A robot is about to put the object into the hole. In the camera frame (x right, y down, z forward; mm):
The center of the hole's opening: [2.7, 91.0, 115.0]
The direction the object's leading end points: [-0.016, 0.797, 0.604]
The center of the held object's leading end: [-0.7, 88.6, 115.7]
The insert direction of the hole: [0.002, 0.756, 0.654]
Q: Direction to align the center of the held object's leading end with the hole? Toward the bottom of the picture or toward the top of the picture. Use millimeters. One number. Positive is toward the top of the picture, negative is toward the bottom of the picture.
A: -2.1
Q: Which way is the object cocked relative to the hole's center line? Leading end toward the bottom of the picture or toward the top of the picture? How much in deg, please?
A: 3.7° down
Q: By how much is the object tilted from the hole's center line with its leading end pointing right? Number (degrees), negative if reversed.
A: -1.0
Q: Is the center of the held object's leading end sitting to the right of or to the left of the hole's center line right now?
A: Left
